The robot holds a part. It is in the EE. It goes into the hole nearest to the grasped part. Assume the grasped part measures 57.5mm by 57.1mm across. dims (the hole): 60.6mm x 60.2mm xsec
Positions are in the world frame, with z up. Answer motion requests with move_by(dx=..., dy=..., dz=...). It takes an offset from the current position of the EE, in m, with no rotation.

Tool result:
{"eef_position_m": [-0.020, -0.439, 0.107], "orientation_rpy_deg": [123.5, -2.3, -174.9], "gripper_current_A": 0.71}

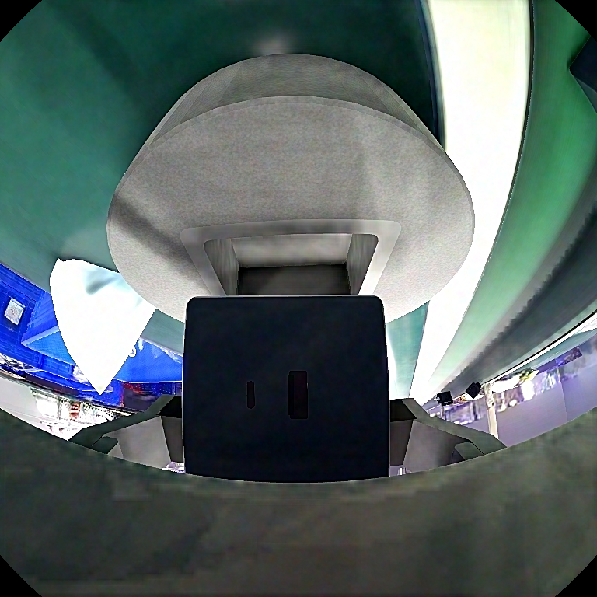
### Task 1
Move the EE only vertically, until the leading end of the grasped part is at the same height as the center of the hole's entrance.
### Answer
move_by(dx=0.000, dy=0.000, dz=-0.016)
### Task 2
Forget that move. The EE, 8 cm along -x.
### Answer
move_by(dx=-0.080, dy=0.000, dz=0.000)
